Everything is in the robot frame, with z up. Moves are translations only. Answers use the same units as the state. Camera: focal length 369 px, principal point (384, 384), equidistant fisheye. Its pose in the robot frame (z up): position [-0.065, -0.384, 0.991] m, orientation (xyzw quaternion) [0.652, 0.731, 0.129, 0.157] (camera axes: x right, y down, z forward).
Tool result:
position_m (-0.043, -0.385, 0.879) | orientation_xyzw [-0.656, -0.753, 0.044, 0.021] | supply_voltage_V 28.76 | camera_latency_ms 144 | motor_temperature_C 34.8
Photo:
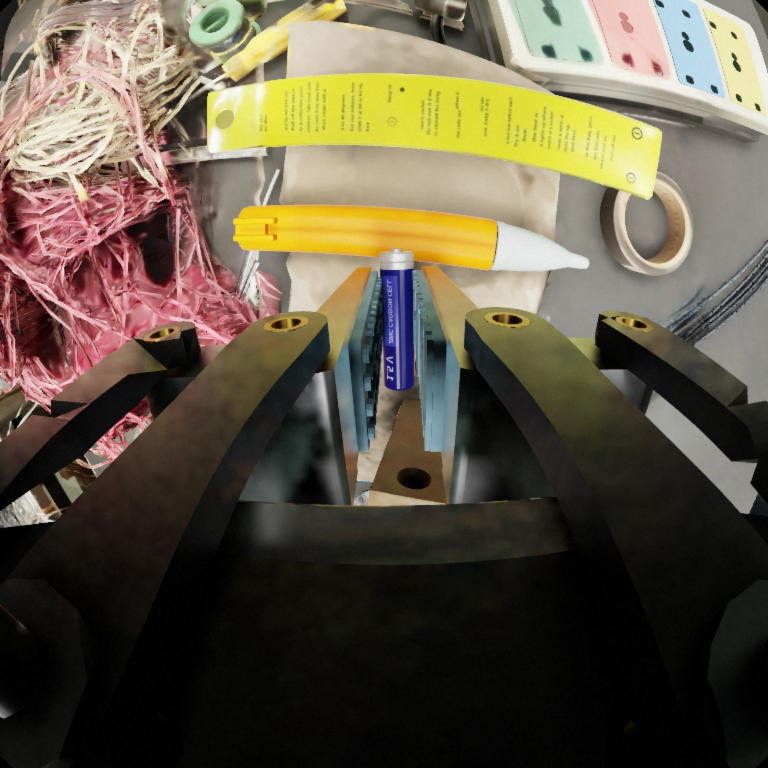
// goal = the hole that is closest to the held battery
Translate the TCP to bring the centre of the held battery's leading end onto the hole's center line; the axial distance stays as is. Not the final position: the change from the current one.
(0.000, 0.009, 0.008)
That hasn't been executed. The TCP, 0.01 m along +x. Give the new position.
(-0.033, -0.385, 0.879)
